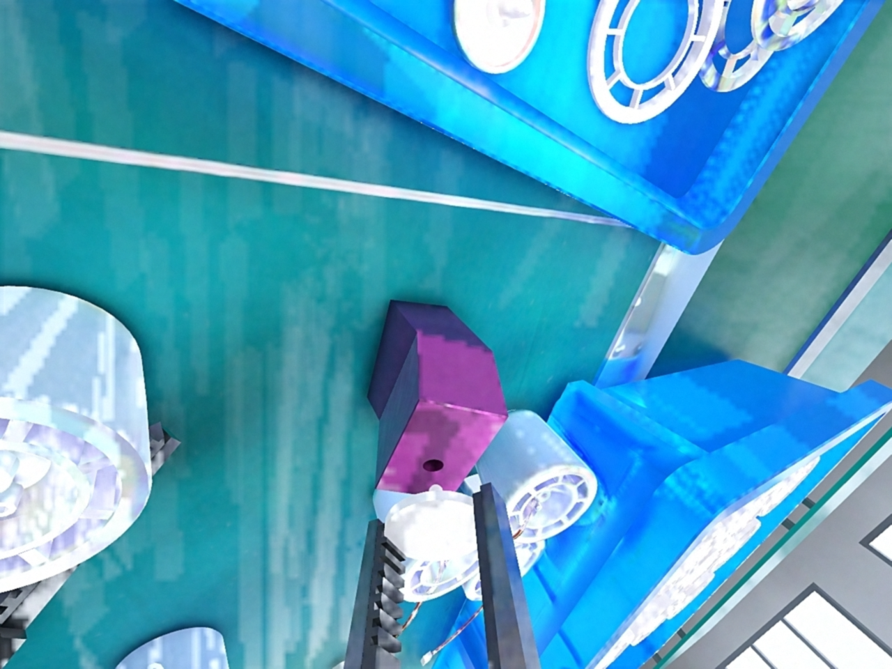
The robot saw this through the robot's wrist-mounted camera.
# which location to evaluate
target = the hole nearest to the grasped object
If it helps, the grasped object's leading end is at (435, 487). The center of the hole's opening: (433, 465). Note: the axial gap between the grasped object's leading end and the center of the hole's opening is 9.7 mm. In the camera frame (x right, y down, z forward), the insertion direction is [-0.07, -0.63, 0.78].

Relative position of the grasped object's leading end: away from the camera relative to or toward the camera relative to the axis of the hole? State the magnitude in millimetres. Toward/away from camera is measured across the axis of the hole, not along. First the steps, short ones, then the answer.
Leading end at (435, 487), hole at (433, 465)
Gap along the axis ≈ 9.7 mm
Pushed straight in, it lands at (434, 462)
Its miss has a component of 3.1 px toward the camera
Scale that way ≈ 1.61 px/mm
Offset = 3.1 / 1.61 = 1.9 mm
Answer: Toward, 1.9 mm
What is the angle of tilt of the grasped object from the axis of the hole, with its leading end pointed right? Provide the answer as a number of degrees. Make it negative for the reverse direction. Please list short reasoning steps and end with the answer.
Leading end at (435, 487)
10 mm back along its center line: (436, 514)
If it were straight, that would be at (437, 516)
The difference has a component of 0.6 px left
At about 3.14 px/mm, that's 0.6 / 3.14 = 0.2 mm
Its tail end leans asin(0.2 / 10) = 1° that way, so its leading end points right
Answer: 1
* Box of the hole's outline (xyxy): [422, 459, 443, 471]
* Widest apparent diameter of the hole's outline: 21 px
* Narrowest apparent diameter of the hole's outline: 12 px
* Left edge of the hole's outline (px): (422, 466)
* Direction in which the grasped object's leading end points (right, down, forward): [-0.05, -0.54, 0.84]
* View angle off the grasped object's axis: 54°
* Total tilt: 6°
